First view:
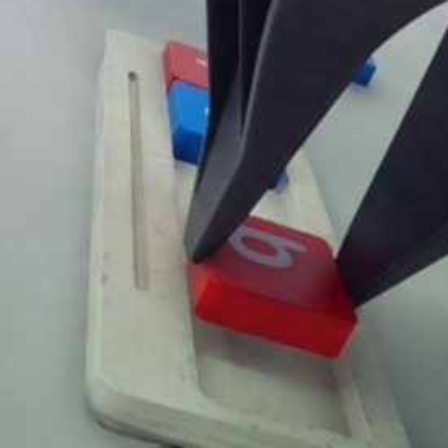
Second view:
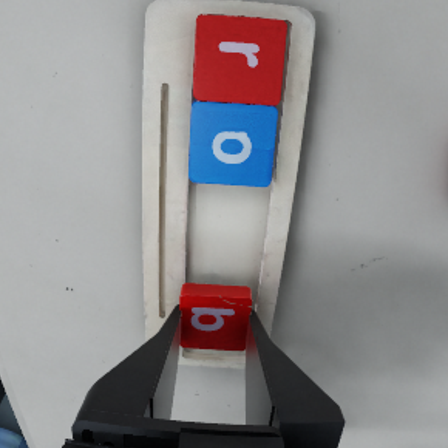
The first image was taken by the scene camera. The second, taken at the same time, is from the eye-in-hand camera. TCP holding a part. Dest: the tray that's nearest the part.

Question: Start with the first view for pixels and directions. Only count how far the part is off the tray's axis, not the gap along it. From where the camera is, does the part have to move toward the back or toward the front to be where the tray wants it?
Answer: back

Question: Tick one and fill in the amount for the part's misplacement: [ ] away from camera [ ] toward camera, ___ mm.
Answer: Toward camera, 16.6 mm

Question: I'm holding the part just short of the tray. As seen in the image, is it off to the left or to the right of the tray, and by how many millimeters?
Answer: To the right, 4.1 mm

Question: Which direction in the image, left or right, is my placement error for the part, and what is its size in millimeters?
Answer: Right, 4.1 mm

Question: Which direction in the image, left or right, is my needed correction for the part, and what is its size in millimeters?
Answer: Left, 4.1 mm
